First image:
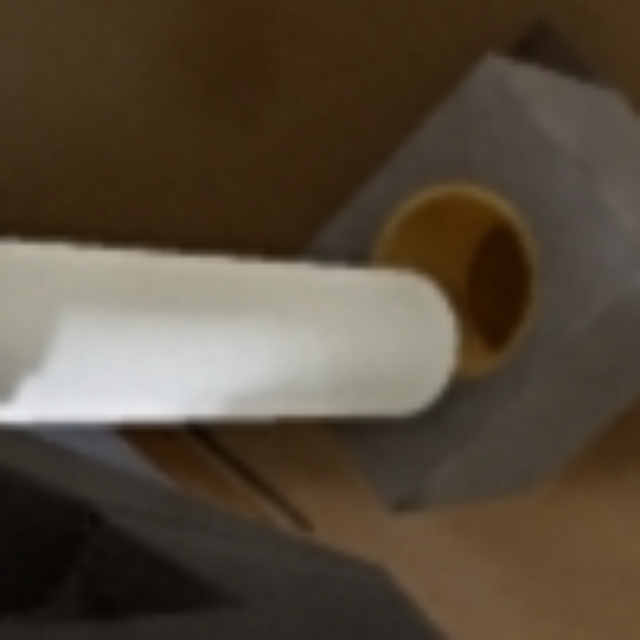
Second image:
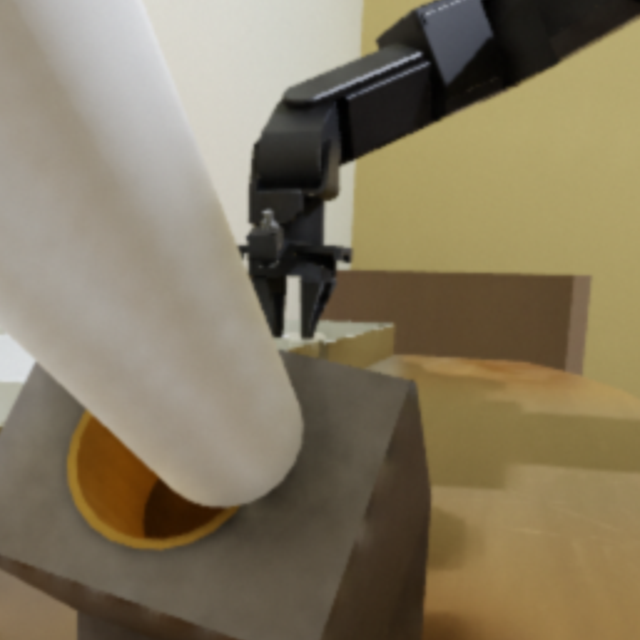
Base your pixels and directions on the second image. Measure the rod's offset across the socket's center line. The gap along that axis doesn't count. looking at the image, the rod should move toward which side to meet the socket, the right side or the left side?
the left side
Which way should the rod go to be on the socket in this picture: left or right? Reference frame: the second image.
left
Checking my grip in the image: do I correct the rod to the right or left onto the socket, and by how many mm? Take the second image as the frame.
Left, 8.7 mm
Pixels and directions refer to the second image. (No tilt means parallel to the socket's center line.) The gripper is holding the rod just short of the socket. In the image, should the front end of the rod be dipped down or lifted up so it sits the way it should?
down
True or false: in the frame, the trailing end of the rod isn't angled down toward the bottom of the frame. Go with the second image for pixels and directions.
False
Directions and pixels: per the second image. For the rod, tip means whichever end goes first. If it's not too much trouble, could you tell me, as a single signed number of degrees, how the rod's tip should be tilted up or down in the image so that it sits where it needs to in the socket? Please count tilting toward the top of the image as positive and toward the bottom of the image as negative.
-6°
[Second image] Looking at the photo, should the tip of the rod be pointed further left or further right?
It should be pointed further right.
